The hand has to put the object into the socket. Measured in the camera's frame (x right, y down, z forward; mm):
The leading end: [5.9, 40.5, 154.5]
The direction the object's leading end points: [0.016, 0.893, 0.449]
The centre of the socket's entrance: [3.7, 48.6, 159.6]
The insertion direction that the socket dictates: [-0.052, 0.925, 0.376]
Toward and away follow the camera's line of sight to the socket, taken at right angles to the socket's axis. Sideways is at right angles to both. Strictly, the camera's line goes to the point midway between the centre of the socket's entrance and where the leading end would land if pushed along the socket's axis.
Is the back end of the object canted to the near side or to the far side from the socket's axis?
Near side
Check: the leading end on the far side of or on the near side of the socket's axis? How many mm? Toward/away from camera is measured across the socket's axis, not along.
1.5 mm to the near side
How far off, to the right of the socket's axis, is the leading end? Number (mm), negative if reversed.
1.9
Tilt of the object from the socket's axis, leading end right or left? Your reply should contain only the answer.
Right
